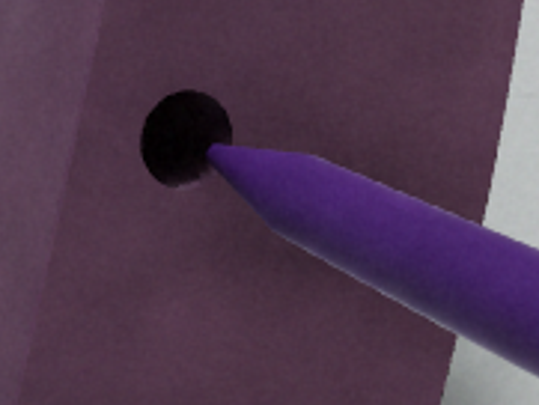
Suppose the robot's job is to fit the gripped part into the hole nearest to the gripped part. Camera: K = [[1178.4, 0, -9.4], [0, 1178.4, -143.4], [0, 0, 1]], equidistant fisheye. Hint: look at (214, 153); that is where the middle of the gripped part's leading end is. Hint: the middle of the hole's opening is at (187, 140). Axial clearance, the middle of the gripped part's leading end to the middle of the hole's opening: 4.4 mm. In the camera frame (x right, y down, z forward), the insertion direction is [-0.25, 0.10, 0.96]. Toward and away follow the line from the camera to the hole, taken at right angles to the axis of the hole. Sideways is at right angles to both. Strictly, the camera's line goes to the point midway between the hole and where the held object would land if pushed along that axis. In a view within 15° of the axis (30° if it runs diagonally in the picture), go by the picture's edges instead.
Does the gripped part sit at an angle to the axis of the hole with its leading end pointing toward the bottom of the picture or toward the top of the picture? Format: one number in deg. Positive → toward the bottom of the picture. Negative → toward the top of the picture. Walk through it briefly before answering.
Leading end at (214, 153)
30 mm back along its center line: (449, 269)
If it were straight, that would be at (441, 221)
The difference has a component of 44.4 px toward the bottom of the picture
At about 17.77 px/mm, that's 44.4 / 17.77 = 2.5 mm
Its tail end leans asin(2.5 / 30) = 5° that way, so its leading end points toward the top of the picture
Answer: -5
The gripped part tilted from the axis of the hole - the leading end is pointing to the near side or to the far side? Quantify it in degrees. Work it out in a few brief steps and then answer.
Leading end at (214, 153)
30 mm back along its center line: (449, 269)
If it were straight, that would be at (441, 221)
The difference has a component of 23.0 px to the far side
At about 13.45 px/mm, that's 23.0 / 13.45 = 1.7 mm
Its tail end leans asin(1.7 / 30) = 3° that way, so its leading end points to the near side
Answer: Near side, 3°
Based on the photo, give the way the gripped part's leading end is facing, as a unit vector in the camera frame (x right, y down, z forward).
[-0.28, 0.00, 0.96]
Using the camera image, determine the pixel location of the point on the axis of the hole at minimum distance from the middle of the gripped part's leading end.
(210, 147)
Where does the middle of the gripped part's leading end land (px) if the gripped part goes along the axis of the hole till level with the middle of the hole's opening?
(191, 146)
